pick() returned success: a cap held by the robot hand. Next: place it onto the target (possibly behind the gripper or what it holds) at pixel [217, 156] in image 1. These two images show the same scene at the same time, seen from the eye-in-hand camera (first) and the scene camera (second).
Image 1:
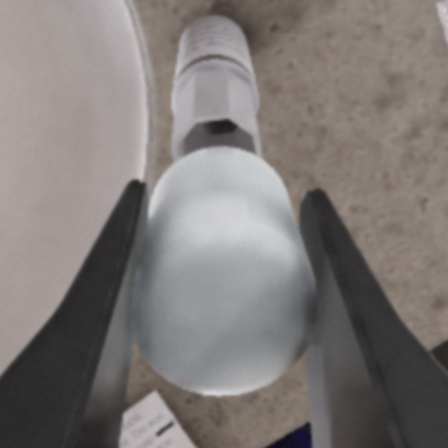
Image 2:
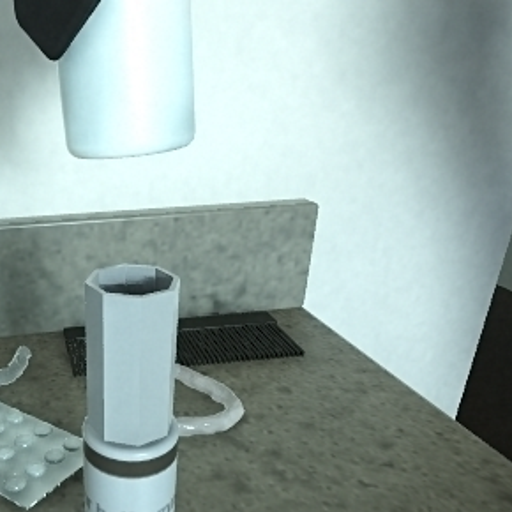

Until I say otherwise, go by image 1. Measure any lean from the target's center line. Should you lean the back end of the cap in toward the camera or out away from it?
away

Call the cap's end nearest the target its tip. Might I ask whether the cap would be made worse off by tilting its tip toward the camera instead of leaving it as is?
No
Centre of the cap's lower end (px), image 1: (220, 209)
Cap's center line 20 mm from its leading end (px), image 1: (222, 247)
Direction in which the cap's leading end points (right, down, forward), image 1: [-0.10, -0.25, 0.96]
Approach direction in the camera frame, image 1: [-0.10, -0.35, 0.93]
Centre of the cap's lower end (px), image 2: (131, 150)
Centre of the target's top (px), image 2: (132, 279)
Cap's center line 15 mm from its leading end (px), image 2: (125, 81)
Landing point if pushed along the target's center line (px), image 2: (129, 278)
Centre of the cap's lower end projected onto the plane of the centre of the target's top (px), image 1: (218, 153)
